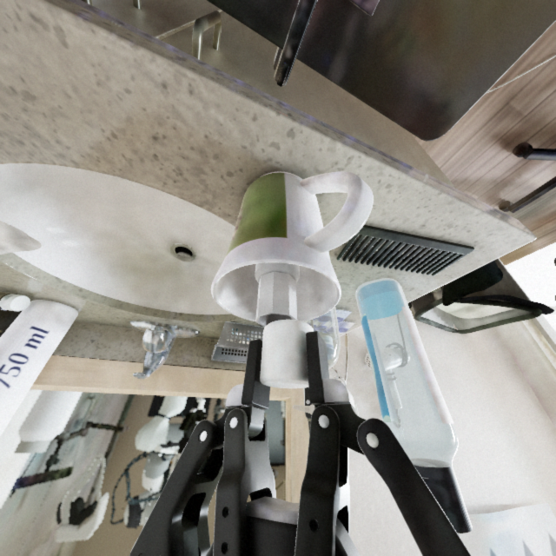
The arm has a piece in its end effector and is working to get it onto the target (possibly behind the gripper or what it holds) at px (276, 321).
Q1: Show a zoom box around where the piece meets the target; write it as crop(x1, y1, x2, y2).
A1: crop(220, 290, 330, 400)
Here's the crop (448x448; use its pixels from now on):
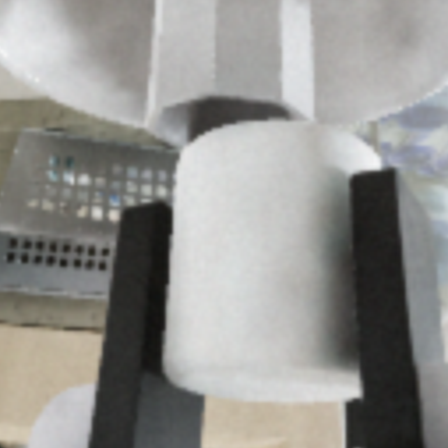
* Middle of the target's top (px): (228, 126)
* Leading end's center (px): (279, 160)
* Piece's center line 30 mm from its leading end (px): (277, 354)
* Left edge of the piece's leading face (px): (179, 157)
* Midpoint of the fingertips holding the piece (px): (273, 204)
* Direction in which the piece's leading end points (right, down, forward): [0.04, -0.80, 0.60]
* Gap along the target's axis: 4 mm
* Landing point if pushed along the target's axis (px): (278, 136)

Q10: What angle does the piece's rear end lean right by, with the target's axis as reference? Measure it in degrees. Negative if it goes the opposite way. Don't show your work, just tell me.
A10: -1

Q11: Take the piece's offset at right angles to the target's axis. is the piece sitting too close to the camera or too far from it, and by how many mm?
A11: too far from the camera, 4 mm

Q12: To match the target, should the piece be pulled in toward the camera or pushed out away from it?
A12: Pulled in

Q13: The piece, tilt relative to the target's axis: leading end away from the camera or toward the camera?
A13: Away
